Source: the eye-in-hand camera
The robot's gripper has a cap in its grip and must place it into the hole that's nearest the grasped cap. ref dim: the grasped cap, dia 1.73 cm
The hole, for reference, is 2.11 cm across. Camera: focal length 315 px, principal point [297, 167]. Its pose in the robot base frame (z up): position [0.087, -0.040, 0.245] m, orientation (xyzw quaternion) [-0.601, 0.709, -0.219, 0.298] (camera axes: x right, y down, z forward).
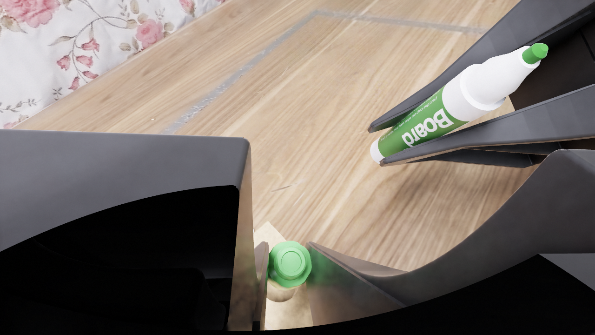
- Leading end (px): [285, 268]
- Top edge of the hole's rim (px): [280, 258]
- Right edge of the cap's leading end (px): [305, 269]
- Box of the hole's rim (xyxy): [258, 258, 299, 302]
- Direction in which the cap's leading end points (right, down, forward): [-0.11, 0.39, 0.92]
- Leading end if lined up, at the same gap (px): [285, 268]
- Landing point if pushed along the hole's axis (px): [279, 279]
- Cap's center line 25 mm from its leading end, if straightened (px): [292, 255]
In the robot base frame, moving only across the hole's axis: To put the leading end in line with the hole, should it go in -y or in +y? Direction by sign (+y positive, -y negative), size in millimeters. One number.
-0.2
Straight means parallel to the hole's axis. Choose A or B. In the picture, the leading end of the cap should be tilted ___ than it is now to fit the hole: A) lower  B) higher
A
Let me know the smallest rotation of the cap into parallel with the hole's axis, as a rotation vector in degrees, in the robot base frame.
[2, 5, 2]
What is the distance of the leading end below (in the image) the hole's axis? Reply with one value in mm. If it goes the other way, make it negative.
0.0
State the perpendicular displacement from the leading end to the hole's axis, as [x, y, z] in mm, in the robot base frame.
[0.0, -0.2, -0.1]
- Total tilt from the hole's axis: 5°
